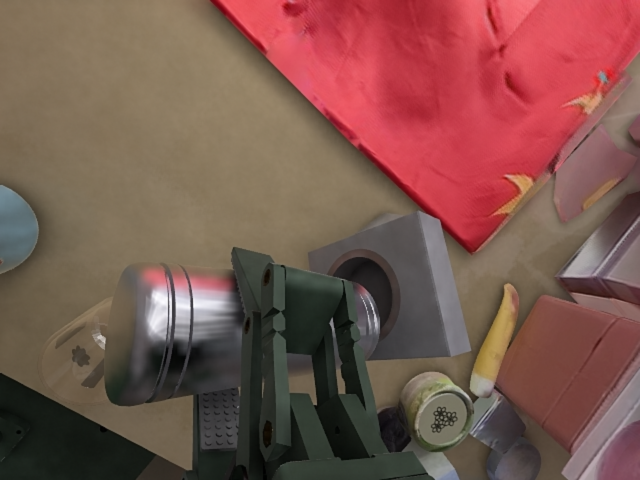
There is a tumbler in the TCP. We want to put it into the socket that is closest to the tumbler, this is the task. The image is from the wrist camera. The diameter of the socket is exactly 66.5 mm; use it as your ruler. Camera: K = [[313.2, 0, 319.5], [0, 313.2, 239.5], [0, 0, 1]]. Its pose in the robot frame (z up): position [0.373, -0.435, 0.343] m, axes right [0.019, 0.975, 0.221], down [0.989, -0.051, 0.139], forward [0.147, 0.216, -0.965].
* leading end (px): (348, 322)
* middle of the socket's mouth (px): (357, 296)
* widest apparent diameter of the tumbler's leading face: 83 px
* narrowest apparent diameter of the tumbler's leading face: 59 px
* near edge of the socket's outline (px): (392, 294)
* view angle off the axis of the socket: 37.1°
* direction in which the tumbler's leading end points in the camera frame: [0.74, 0.15, 0.66]
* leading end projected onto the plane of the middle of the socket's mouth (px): (363, 321)
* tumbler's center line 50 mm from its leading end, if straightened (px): (300, 325)

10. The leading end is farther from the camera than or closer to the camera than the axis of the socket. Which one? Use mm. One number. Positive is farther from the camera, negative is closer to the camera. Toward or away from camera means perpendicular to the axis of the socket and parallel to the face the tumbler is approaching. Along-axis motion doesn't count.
-5.1

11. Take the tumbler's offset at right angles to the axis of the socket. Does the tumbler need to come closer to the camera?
No.

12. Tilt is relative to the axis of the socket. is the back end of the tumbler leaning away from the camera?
yes

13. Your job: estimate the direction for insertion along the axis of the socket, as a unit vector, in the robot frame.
[0.26, 0.82, -0.51]

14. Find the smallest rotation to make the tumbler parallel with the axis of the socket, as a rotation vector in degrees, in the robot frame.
[-4, 1, -1]

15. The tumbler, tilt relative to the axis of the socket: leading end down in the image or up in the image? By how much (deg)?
down, 0.9°

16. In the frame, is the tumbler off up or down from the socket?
down
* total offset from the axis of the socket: 20.7 mm
